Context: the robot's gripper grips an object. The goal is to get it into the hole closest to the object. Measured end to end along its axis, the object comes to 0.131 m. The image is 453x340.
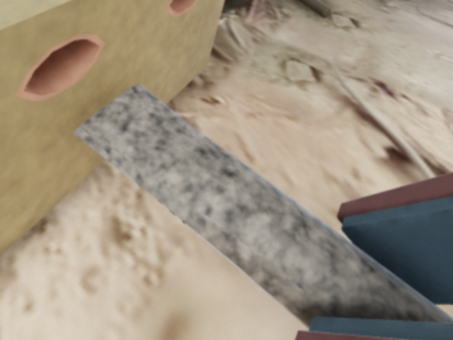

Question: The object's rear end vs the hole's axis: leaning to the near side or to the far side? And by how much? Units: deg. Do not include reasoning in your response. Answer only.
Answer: 6.1 degrees to the far side
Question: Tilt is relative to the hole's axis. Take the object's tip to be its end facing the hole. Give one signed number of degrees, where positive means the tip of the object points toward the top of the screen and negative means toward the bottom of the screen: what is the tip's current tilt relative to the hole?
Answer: 6.6
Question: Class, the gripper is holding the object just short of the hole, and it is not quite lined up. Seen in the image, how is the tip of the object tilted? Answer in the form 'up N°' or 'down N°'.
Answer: up 6.6°
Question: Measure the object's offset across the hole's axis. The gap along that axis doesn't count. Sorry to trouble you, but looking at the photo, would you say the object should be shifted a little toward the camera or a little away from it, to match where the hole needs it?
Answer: toward
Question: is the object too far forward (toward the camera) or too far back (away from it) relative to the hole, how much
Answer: too far back, 3.0 mm
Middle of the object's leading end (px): (108,105)
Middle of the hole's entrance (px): (65,66)
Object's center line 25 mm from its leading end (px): (190,171)
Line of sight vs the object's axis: 68.7 degrees
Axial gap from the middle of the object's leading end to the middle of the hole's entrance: 1.51 cm
